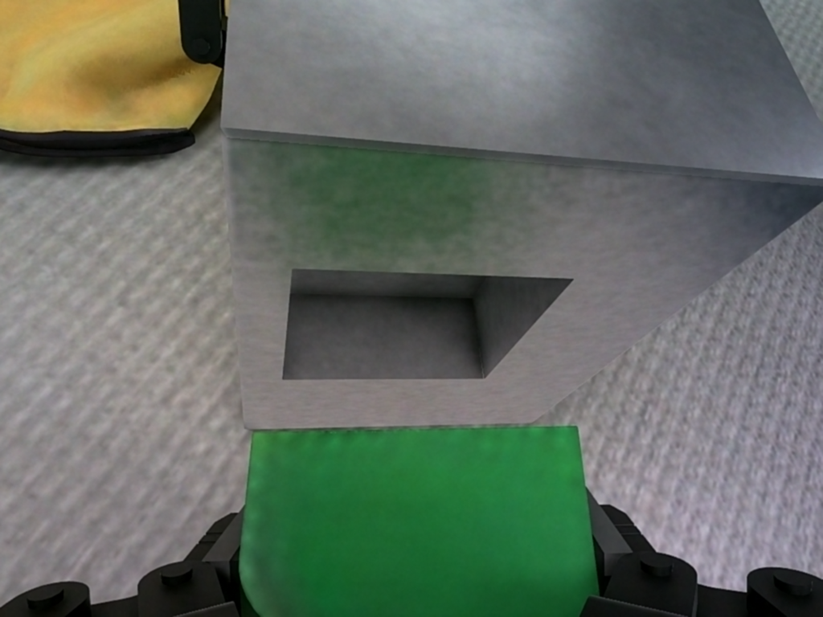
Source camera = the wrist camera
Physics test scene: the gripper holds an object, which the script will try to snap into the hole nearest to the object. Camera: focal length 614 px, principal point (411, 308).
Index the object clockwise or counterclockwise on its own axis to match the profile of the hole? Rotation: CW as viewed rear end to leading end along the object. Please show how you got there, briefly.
Across its leading end, its midline runs from (288, 464) to (550, 460)
Matched to the hole, that would run from (285, 457) to (541, 467)
So it's rolled about 15° counterclockwise
Answer: Clockwise
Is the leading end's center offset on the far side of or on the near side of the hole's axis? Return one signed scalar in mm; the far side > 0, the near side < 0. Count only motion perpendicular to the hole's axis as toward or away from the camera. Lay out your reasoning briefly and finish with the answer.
Leading end at (418, 462), hole at (409, 335)
Gap along the axis ≈ 32.9 mm
Pushed straight in, it lands at (407, 336)
Its miss has a component of 0.7 px to the far side
Scale that way ≈ 1.55 px/mm
Offset = 0.7 / 1.55 = 0.5 mm
Answer: 0.5
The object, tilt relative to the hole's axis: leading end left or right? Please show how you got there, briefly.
Leading end at (418, 462)
30 mm back along its center line: (420, 602)
If it were straight, that would be at (431, 601)
The difference has a component of 10.5 px left
At about 4.62 px/mm, that's 10.5 / 4.62 = 2.3 mm
Its rear end leans asin(2.3 / 30) = 4° that way, so its leading end points right
Answer: Right
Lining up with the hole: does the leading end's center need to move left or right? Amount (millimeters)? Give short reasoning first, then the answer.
Leading end at (418, 462), hole at (409, 335)
Gap along the axis ≈ 32.9 mm
Pushed straight in, it lands at (407, 336)
Its miss has a component of 2.3 px left
Scale that way ≈ 3.82 px/mm
Offset = 2.3 / 3.82 = 0.6 mm
Answer: 0.6 mm right
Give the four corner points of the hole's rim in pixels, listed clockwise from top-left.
(292, 268), (574, 278), (484, 378), (282, 379)
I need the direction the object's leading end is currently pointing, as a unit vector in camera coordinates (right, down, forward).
[-0.01, -0.90, 0.43]
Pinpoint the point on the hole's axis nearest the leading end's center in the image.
(421, 461)
